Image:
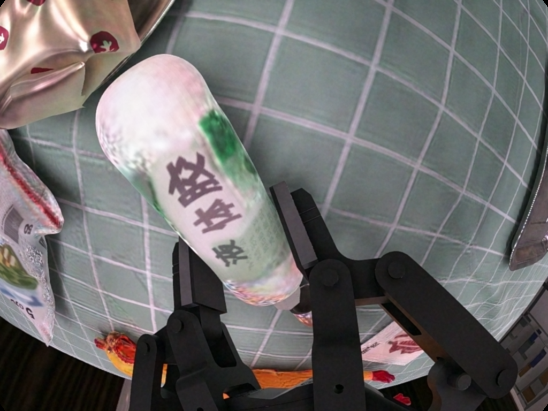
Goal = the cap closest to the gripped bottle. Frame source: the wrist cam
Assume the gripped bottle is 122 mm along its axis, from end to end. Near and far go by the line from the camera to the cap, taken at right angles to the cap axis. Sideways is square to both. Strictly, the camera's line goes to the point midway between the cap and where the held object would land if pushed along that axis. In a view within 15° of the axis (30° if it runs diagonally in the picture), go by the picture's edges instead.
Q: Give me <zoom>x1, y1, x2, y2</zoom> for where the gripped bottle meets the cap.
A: <zoom>190, 160, 400, 370</zoom>
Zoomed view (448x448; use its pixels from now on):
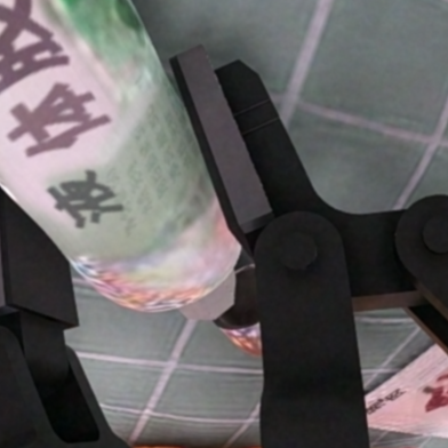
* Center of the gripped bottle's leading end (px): (207, 288)
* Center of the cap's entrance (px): (246, 296)
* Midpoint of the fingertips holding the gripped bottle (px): (108, 140)
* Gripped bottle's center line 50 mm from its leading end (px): (105, 164)
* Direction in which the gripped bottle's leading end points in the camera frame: [0.41, 0.72, 0.56]
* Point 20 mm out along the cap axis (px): (217, 252)
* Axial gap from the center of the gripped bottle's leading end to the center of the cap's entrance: 13.2 mm
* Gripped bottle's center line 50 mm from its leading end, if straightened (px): (102, 141)
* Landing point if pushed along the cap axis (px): (228, 315)
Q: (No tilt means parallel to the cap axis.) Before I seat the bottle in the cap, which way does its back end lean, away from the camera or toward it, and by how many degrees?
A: Toward the camera, by 9 degrees.
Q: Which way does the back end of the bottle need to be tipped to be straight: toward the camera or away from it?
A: The back end needs to be tipped away from the camera.
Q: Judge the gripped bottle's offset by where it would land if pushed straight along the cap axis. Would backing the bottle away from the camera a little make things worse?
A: No
